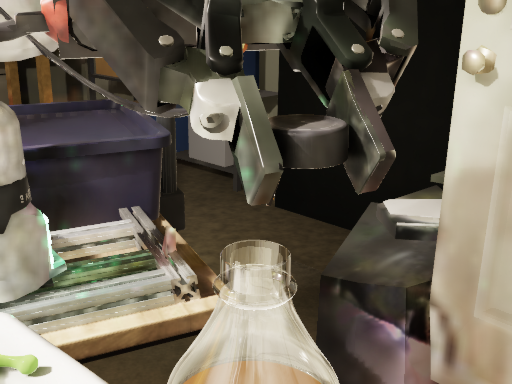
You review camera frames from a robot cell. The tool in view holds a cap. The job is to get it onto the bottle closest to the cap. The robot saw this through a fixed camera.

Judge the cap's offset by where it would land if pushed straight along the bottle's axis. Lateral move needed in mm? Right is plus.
-14.9 mm
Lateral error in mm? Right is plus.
14.9 mm
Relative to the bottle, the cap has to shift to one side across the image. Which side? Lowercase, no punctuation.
left
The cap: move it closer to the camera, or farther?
Closer
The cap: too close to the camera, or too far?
Too far
